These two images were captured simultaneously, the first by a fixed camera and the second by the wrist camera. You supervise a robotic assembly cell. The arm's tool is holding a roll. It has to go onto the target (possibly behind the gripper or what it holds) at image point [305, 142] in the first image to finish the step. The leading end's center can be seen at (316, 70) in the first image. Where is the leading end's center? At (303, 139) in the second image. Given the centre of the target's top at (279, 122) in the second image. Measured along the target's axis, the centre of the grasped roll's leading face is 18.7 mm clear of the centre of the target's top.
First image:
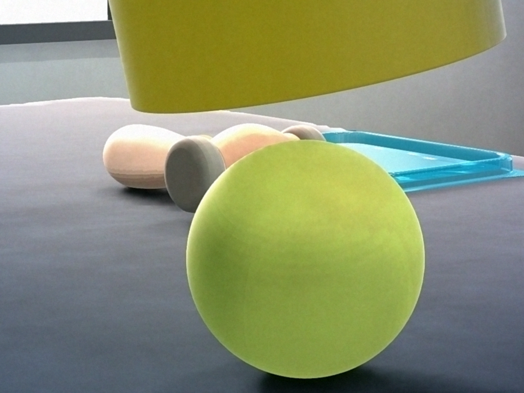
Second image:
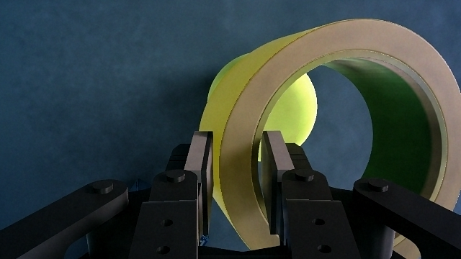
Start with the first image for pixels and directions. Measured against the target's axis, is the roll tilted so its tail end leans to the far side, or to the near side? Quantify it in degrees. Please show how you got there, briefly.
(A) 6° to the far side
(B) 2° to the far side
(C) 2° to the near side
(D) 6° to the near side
If it were straight, the roll would be seen about 85° from end-on
It's seen about 83° from end-on
Its tail end leans 85 - 83 = 2° to the near side, so its leading end points to the far side
Answer: C
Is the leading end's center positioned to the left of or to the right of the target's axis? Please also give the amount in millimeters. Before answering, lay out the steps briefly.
Leading end at (316, 70), target at (305, 142)
Gap along the axis ≈ 18.7 mm
Pushed straight on, it lands at (316, 139)
Its miss has a component of 11.1 px right
Scale that way ≈ 3.68 px/mm
Offset = 11.1 / 3.68 = 3.0 mm
Answer: 3.0 mm right
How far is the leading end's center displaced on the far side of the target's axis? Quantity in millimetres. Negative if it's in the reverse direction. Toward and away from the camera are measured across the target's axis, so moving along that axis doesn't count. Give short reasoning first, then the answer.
The first image: leading end at (316, 70), target at (305, 142)
The second image: leading end at (303, 139), target at (279, 122)
Let g be the gap along the axis, d the offset away from the first image's camera, and s the offset to the right in the first image
s ≈ 3.0 mm
In the first image it looks 19.4 mm out along the axis: 0.99 g + 0.13 d = 19.4
In the second image it looks 14.4 mm out along the axis: 0.44 g + 0.75 d + 0.49 s = 14.4
Solving: g = 18.8 mm, d = 6.2 mm
Answer: +6.2
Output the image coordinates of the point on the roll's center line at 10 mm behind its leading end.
(310, 34)
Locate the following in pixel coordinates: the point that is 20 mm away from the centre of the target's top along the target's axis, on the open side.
(305, 68)
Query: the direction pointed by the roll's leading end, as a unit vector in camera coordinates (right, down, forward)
[0.19, 0.96, 0.19]
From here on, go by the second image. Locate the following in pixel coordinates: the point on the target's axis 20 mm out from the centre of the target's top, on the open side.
(293, 134)
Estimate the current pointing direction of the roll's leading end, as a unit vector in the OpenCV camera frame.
[-0.22, -0.11, 0.97]
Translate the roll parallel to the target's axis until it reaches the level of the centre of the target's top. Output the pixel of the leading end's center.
(289, 128)
